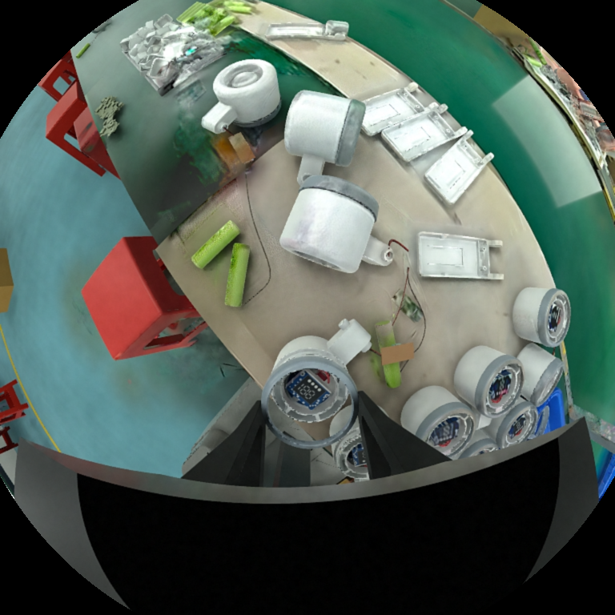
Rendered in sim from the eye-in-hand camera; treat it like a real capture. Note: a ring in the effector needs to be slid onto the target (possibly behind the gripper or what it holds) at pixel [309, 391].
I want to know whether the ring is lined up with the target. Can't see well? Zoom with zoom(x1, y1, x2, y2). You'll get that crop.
zoom(240, 330, 390, 480)
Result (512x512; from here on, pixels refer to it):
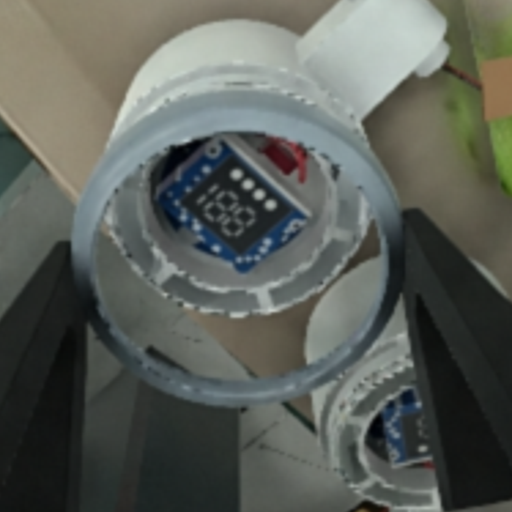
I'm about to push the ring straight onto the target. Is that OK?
No. Tilt the ring's rear end 6.2 degrees farther from the camera, pivoting on its leading end. Then push it straight on.
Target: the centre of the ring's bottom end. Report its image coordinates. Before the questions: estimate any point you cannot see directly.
(238, 248)
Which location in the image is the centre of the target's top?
(237, 211)
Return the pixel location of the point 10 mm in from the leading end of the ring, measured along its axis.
(238, 269)
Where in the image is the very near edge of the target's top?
(237, 87)
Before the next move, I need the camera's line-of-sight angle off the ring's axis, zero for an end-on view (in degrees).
22.0 degrees
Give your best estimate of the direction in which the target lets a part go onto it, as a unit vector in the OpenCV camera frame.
[0.01, -0.10, 1.00]
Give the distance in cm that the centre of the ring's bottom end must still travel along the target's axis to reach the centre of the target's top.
1.5 cm
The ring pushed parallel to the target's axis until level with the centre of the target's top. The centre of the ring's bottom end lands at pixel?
(238, 212)
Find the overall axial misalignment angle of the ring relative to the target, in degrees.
6.2 degrees
